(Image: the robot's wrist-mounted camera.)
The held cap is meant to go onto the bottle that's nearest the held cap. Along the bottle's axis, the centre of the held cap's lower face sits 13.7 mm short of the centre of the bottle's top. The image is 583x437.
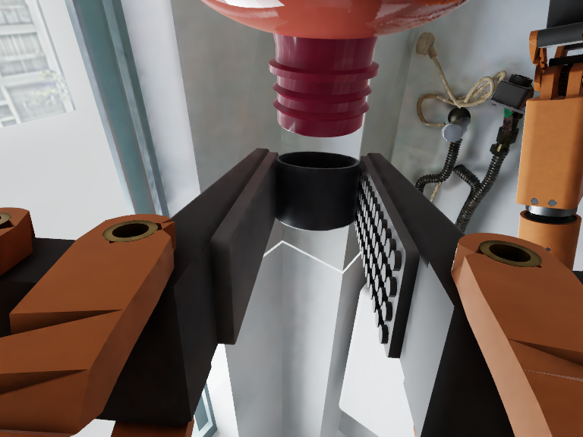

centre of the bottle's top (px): (319, 122)
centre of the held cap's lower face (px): (317, 159)
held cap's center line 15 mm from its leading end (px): (314, 206)
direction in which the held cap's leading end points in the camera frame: [0.03, -0.93, -0.37]
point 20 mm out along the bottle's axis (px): (315, 189)
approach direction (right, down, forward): [0.02, -0.82, -0.57]
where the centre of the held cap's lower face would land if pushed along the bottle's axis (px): (320, 114)
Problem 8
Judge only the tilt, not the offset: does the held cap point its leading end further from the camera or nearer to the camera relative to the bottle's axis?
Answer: further
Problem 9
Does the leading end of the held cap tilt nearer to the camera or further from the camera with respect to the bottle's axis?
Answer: further
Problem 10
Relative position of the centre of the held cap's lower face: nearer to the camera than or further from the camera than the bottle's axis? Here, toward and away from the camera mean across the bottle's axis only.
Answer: further
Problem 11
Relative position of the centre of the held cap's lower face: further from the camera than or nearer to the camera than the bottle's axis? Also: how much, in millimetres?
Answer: further, 7.0 mm
